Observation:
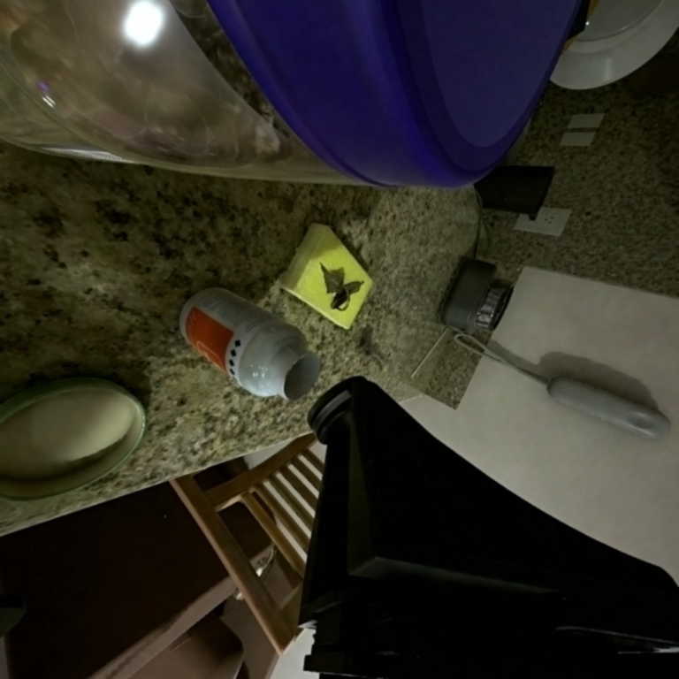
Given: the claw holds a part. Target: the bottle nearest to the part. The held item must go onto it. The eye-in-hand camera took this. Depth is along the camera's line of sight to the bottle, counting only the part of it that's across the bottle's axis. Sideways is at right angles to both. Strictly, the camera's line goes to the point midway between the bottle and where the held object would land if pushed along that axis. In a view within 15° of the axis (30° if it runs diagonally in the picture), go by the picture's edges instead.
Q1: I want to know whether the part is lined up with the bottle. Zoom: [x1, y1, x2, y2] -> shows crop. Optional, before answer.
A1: [260, 310, 400, 450]
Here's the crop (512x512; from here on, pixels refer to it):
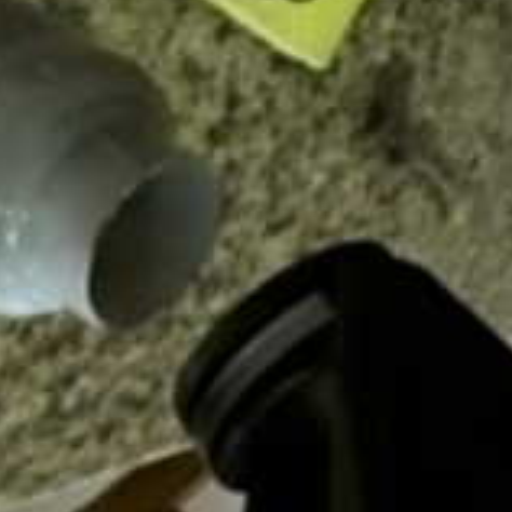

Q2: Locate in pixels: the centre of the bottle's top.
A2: x=158, y=245

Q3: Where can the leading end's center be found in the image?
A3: x=286, y=332

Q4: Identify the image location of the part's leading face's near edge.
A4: x=234, y=302

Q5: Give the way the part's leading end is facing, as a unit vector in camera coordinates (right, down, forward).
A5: [-0.56, -0.64, 0.52]

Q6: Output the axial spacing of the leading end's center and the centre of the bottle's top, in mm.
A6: 24.6 mm

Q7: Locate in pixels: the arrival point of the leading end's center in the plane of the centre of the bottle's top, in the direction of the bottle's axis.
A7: x=172, y=258

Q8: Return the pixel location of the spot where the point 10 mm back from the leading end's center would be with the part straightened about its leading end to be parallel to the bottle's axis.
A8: x=338, y=366

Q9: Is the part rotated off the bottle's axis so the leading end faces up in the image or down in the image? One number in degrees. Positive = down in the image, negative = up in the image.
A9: -19

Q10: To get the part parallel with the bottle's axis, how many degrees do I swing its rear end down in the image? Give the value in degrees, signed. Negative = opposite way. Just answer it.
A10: -19

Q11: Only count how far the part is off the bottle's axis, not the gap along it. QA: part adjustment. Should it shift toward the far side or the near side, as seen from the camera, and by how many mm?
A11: Near side, 5.5 mm

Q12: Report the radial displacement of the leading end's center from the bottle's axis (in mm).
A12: 5.5 mm
